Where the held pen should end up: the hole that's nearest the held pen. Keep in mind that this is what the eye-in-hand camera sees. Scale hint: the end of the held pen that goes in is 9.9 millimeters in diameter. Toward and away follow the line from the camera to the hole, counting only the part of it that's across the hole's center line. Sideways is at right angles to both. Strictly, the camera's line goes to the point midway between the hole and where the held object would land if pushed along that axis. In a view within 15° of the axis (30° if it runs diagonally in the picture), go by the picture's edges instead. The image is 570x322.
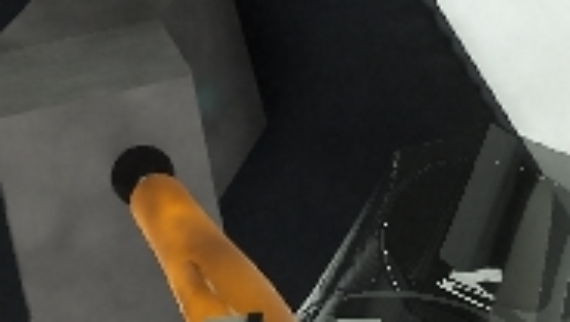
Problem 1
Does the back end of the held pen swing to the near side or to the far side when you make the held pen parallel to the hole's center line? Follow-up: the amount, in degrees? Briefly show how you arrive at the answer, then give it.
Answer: If it were straight, the held pen would be seen about 19° from end-on
It's seen about 13° from end-on
Its back end leans 19 - 13 = 6° to the near side, so its leading end points to the far side
Answer: Far side, 6°
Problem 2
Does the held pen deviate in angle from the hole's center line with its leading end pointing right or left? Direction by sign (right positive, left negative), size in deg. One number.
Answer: -3
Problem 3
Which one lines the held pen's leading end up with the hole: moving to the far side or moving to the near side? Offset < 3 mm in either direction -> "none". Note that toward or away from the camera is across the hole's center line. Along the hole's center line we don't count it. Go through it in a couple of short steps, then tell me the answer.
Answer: Leading end at (145, 182), hole at (142, 176)
Gap along the axis ≈ 2.3 mm
Pushed straight in, it lands at (144, 178)
Its miss has a component of 2.6 px to the far side
Scale that way ≈ 5.21 px/mm
Offset = 2.6 / 5.21 = 0.5 mm
Answer: none
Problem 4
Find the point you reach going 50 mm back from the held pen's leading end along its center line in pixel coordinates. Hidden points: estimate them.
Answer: (186, 243)
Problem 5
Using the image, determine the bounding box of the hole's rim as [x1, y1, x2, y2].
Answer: [110, 145, 174, 206]
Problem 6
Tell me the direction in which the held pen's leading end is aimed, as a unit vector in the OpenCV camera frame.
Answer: [-0.14, -0.07, 0.99]
